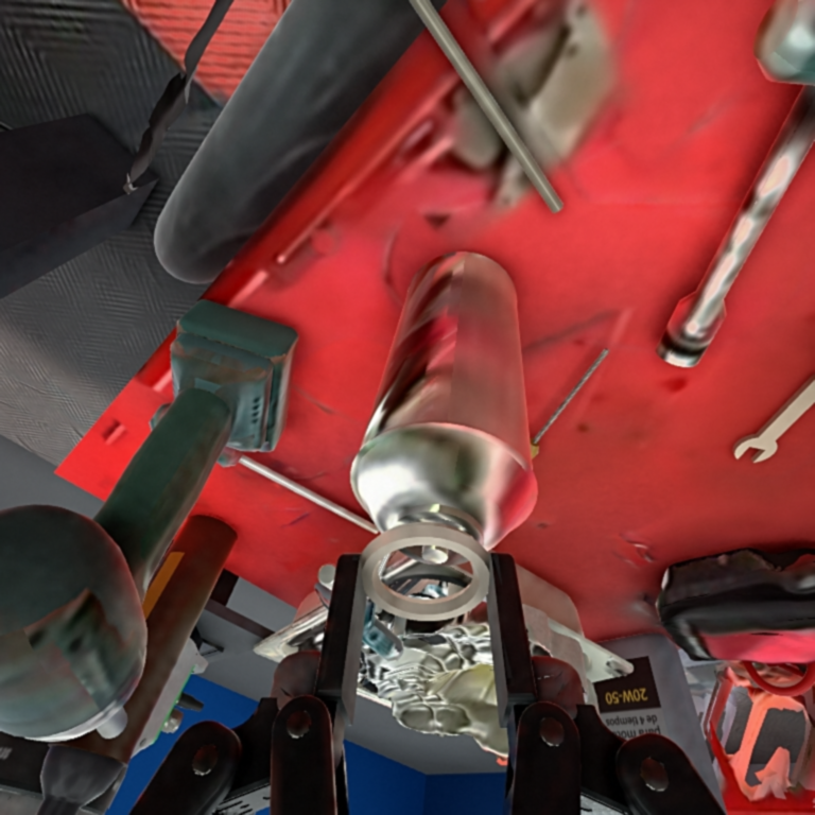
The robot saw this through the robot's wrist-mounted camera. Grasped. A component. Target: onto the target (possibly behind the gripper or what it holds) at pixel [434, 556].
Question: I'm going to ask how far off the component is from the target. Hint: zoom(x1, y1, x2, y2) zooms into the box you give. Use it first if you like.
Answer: zoom(340, 490, 510, 660)
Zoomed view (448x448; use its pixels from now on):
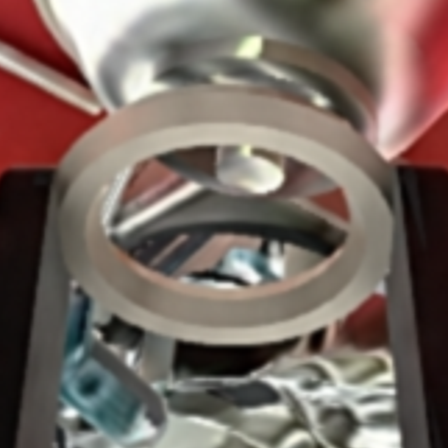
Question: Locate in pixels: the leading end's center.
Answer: (225, 201)
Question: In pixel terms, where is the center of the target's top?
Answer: (249, 174)
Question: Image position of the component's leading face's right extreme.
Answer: (396, 213)
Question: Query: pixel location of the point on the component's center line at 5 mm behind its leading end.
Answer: (224, 238)
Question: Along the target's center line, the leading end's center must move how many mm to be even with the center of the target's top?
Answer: 4 mm
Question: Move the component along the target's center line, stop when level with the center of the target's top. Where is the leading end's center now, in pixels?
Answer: (228, 173)
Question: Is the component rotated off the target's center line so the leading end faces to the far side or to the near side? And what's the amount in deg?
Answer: Far side, 9°
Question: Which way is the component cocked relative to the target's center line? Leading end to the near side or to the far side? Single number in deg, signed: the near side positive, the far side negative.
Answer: -9
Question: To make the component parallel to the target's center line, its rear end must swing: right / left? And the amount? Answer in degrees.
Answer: Left, 5°
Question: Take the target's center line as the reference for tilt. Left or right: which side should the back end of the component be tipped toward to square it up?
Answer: Left
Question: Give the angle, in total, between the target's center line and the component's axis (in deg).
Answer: 11°
